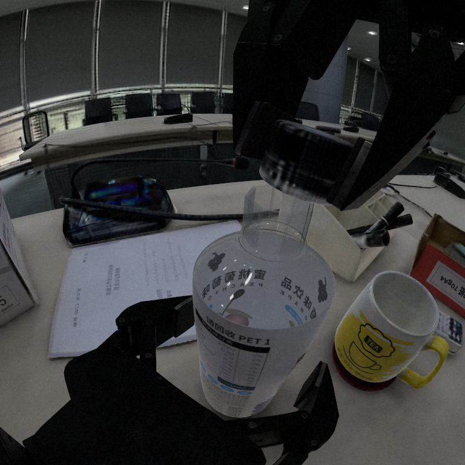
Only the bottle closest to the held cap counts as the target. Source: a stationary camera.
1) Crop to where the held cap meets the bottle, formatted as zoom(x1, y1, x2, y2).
zoom(200, 80, 370, 250)
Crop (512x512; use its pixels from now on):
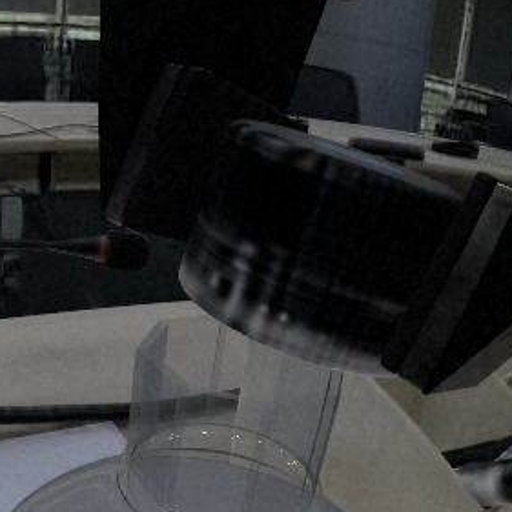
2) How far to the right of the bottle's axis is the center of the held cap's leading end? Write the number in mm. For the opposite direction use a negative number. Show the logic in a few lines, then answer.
Bottom at (304, 313), bottle at (244, 354)
Gap along the axis ≈ 5.7 mm
Pushed straight on, it lands at (295, 355)
Its miss has a component of 51.2 px right
Scale that way ≈ 8.1 px/mm
Offset = 51.2 / 8.1 = 6.3 mm
Final answer: 6.3
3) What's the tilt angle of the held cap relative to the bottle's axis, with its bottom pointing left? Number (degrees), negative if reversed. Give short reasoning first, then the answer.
Bottom at (304, 313)
20 mm back along its center line: (356, 157)
If it were straight, that would be at (332, 151)
The difference has a component of 25.1 px right
At about 8.84 px/mm, that's 25.1 / 8.84 = 2.8 mm
Its tail end leans asin(2.8 / 20) = 8° that way, so its bottom points left
Final answer: 8
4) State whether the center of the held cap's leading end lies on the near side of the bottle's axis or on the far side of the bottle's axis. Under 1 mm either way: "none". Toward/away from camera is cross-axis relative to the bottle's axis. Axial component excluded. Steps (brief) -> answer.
Bottom at (304, 313), bottle at (244, 354)
Gap along the axis ≈ 5.7 mm
Pushed straight on, it lands at (295, 355)
Its miss has a component of 9.1 px to the far side
Scale that way ≈ 3.19 px/mm
Offset = 9.1 / 3.19 = 2.9 mm
Final answer: Far side
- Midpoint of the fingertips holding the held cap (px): (300, 299)
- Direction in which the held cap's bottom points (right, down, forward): [-0.21, 0.81, 0.55]
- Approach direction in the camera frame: [-0.06, 0.83, 0.55]
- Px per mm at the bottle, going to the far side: 3.3
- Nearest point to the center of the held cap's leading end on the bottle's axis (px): (251, 311)
